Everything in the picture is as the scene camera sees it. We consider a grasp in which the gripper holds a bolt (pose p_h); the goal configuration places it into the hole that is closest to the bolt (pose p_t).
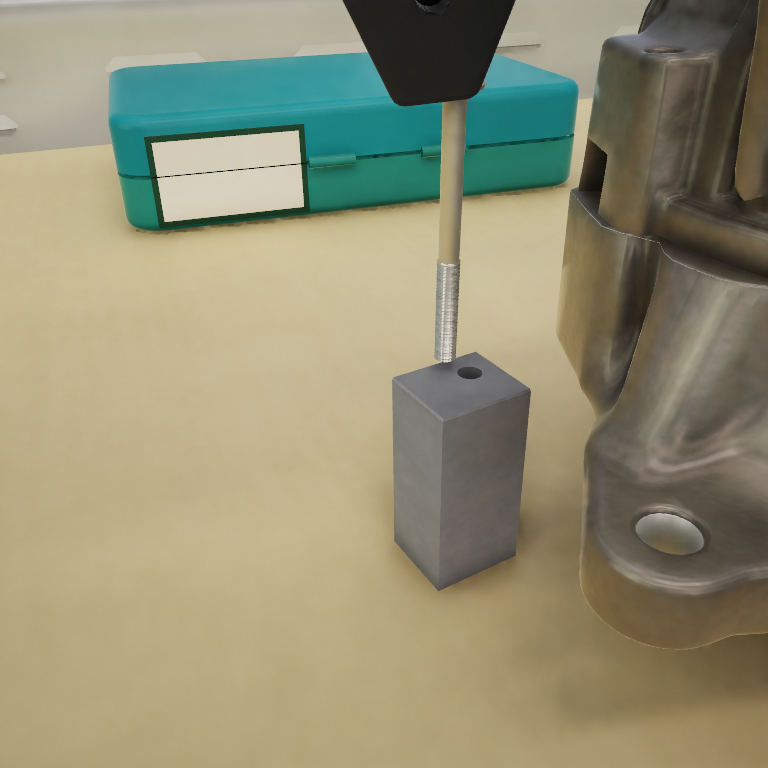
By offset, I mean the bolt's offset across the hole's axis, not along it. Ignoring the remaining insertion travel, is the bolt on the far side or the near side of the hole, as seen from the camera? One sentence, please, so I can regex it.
It is on the far side.

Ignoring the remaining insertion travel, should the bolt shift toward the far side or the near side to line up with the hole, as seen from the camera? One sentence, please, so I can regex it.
It should shift toward the near side.

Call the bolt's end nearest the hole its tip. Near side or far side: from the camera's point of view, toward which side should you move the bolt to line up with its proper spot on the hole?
Near side

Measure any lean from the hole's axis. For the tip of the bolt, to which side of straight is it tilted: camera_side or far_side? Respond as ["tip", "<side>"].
["tip", "far_side"]

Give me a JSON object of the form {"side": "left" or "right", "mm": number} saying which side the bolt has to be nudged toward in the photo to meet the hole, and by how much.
{"side": "right", "mm": 5.5}
